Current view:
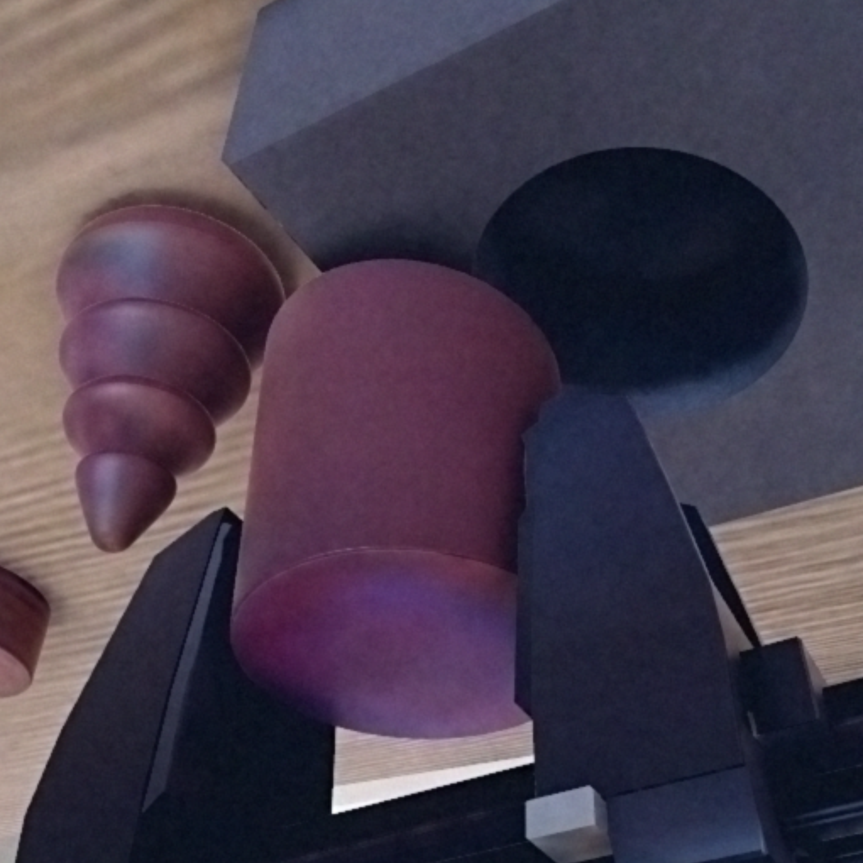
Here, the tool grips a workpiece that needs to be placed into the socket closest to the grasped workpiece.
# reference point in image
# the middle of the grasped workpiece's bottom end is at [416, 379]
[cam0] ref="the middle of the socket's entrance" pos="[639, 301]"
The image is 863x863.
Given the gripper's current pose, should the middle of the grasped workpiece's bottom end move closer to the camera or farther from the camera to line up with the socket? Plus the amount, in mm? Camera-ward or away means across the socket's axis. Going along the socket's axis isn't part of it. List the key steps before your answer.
Leading end at [416, 379], socket at [639, 301]
Gap along the axis ≈ 5.0 mm
Pushed straight in, it lands at [418, 350]
Its miss has a component of 43.6 px farther from the camera
Scale that way ≈ 5.56 px/mm
Offset = 43.6 / 5.56 = 7.8 mm
Answer: closer, 7.8 mm
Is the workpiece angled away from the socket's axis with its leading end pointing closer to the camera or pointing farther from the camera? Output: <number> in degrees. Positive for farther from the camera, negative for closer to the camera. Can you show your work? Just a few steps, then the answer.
If it were straight, the workpiece would be seen about 49° from end-on
It's seen about 47° from end-on
Its rear end leans 49 - 47 = 2° closer to the camera, so its leading end points farther from the camera
Answer: 2
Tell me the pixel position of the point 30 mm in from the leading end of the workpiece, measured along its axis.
[420, 579]
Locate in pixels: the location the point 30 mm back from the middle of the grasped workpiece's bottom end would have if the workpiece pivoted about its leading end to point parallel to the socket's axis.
[403, 584]
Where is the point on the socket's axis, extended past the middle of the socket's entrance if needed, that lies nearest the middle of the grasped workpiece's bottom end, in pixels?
[642, 330]
